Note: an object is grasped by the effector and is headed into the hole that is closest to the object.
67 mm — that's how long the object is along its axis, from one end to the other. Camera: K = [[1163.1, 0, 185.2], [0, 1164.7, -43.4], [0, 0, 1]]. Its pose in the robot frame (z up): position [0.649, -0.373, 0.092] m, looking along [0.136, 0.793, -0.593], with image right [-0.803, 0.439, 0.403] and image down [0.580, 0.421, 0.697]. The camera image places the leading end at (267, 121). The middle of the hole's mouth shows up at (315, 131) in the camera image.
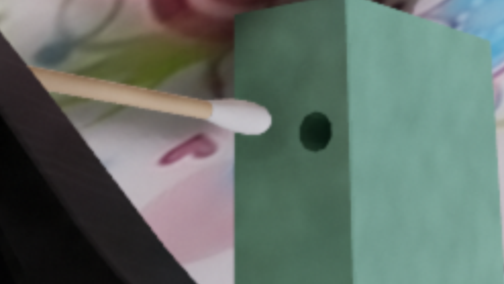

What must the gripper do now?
Move the object 2.8 mm to the near side. Then guide it straight in.

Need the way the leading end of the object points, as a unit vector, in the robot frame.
[-0.31, 0.95, 0.00]

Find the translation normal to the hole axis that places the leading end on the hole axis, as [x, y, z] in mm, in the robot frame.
[-1.7, -0.6, 2.2]

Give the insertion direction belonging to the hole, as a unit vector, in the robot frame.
[-0.32, 0.95, 0.00]

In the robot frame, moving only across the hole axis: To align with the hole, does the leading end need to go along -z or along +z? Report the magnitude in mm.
+z, 2.2 mm
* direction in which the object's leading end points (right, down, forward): [0.66, 0.22, 0.72]
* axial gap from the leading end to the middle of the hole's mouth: 6.7 mm
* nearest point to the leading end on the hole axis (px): (283, 126)
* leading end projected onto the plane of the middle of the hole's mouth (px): (298, 127)
